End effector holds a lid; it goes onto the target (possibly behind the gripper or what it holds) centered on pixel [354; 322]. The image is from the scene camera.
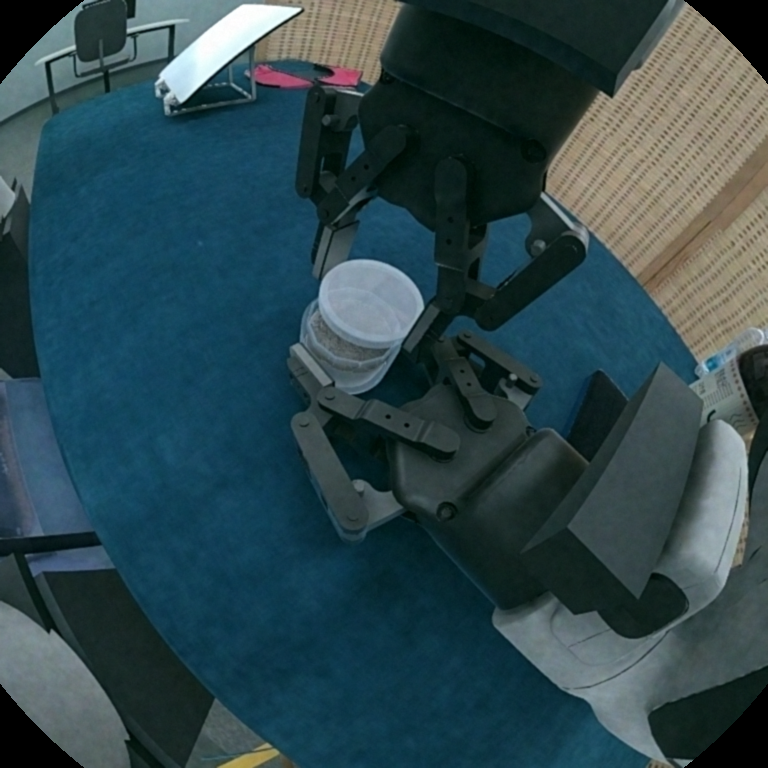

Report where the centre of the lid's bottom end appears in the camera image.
(370, 304)
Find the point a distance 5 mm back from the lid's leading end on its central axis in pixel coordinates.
(372, 298)
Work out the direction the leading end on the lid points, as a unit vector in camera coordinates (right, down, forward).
[-0.26, 0.42, 0.87]
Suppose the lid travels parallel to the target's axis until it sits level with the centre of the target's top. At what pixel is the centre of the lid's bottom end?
(369, 308)
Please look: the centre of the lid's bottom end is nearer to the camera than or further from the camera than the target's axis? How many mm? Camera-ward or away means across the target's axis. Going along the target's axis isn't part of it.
13.8 mm further
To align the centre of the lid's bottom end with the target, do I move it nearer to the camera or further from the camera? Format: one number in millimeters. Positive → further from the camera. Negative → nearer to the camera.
-13.8
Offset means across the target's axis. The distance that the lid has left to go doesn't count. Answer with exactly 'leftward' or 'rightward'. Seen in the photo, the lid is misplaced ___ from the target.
rightward
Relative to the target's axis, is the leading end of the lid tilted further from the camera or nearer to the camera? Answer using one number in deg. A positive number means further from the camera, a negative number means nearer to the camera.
+1.4
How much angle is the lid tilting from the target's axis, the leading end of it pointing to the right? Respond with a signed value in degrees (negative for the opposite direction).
+0.3
